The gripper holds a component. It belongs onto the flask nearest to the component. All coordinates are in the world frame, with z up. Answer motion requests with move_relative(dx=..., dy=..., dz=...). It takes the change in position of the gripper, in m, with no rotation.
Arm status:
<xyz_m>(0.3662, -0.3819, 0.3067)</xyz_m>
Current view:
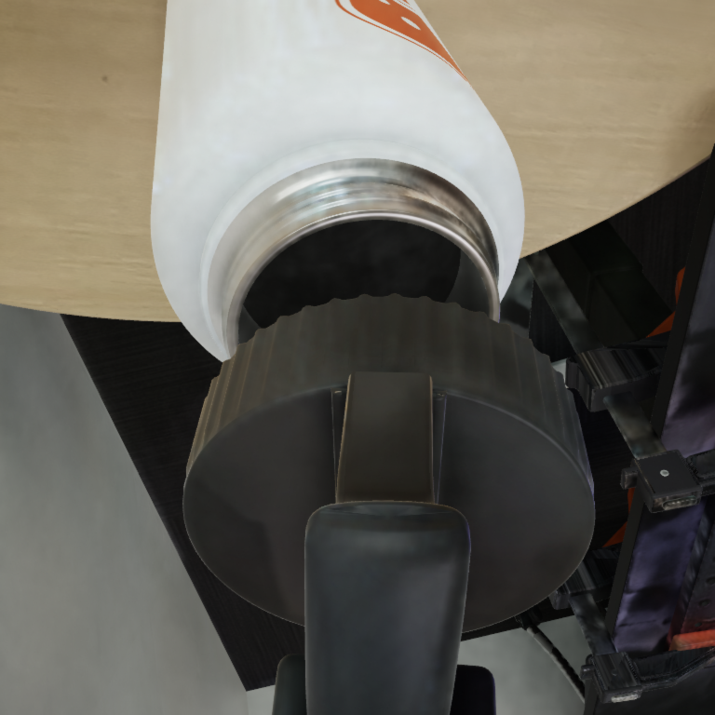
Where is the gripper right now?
(0.3662, -0.3819, 0.3067)

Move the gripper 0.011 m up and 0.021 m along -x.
move_relative(dx=-0.0210, dy=0.0000, dz=0.0110)

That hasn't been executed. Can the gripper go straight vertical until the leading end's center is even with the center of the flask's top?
move_relative(dx=0.0000, dy=0.0000, dz=-0.0299)
